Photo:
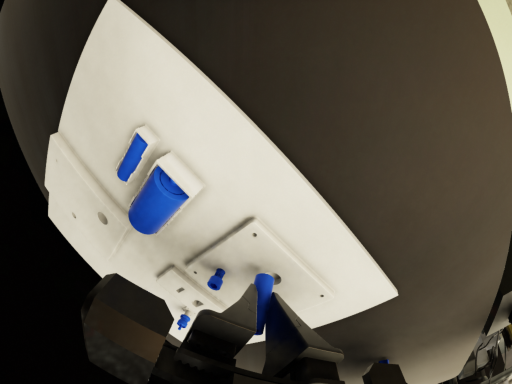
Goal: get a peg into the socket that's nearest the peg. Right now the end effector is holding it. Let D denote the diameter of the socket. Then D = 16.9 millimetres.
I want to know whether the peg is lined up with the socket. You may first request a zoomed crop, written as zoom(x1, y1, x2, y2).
zoom(210, 230, 310, 330)
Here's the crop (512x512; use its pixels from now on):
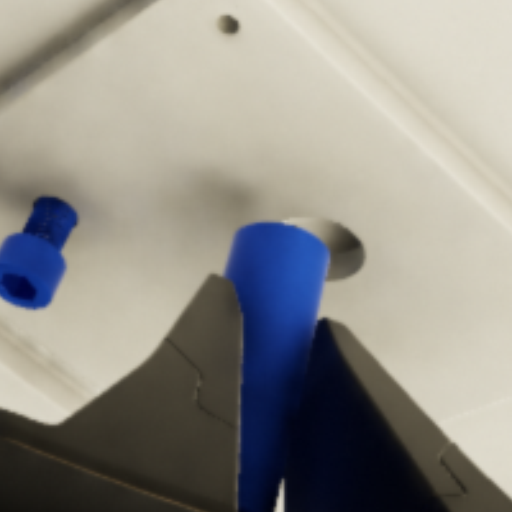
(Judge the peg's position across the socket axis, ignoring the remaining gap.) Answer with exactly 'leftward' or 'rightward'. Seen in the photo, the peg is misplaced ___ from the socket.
leftward
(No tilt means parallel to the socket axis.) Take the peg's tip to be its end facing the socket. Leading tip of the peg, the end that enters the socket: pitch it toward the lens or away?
Away
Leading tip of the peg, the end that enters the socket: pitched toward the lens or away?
Toward the lens
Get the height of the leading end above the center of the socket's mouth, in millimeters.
11.5 mm
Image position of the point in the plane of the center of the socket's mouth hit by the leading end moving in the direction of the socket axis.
(296, 198)
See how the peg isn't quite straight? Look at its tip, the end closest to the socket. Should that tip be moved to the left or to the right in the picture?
Right
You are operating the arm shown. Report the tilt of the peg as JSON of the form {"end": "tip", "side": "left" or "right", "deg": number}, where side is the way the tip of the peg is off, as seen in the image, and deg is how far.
{"end": "tip", "side": "left", "deg": 2.8}
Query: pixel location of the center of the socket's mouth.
(316, 250)
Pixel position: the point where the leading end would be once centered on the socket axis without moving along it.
(302, 299)
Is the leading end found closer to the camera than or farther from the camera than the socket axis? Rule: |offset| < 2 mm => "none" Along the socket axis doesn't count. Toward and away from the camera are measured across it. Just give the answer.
closer
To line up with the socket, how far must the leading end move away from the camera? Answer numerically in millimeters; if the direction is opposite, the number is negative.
12.1
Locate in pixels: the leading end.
(281, 247)
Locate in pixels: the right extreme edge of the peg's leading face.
(329, 258)
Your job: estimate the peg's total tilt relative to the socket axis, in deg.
8.6°
